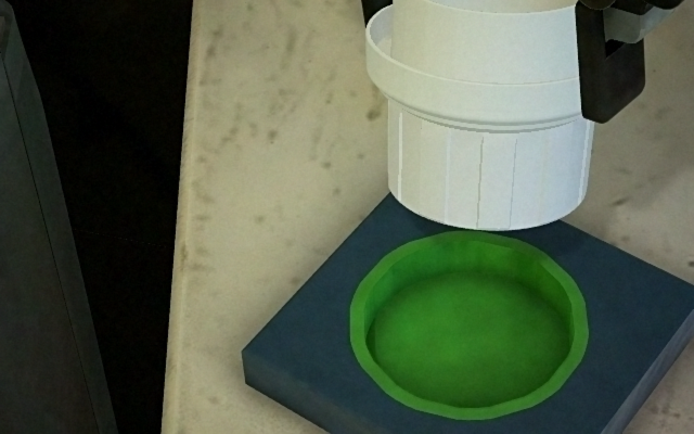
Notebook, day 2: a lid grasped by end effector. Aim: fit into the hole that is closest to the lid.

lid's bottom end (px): (486, 186)
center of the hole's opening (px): (468, 321)
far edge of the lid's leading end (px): (485, 144)
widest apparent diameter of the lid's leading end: 198 px
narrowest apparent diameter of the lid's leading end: 88 px
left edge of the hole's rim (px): (362, 317)
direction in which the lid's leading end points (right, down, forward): [-0.02, 0.89, 0.46]
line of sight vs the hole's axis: 38°
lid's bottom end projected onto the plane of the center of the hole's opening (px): (484, 238)
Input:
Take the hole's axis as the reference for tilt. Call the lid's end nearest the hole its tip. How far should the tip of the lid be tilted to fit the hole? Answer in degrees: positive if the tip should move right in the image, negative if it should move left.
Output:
+2°
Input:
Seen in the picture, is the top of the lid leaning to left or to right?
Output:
right
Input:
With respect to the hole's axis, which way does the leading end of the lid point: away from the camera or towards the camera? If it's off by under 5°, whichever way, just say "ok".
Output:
towards
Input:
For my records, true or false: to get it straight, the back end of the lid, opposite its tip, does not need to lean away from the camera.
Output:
True
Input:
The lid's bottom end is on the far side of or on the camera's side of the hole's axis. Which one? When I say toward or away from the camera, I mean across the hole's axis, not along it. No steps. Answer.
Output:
far side
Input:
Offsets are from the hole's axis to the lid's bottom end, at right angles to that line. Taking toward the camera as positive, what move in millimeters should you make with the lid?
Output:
31.8 mm
